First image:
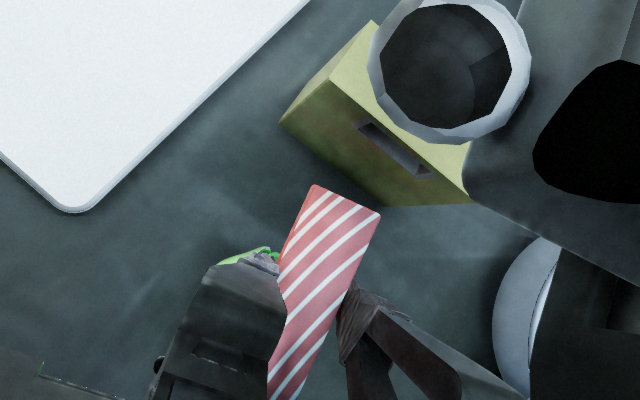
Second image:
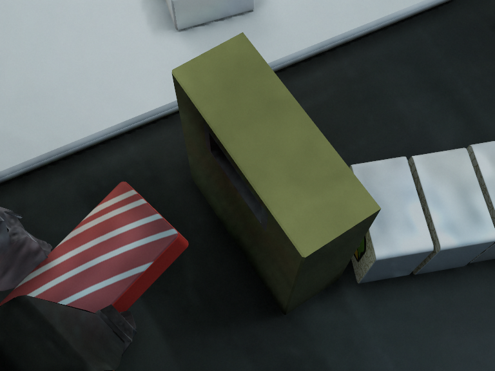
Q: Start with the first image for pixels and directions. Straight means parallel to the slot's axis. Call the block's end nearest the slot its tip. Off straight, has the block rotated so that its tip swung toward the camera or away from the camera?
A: Toward the camera
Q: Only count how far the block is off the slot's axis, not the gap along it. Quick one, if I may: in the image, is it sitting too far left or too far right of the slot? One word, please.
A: left
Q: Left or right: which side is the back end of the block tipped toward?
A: Right
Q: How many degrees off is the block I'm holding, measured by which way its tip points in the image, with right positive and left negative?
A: -9°
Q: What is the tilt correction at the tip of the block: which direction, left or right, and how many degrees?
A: Right, 9°
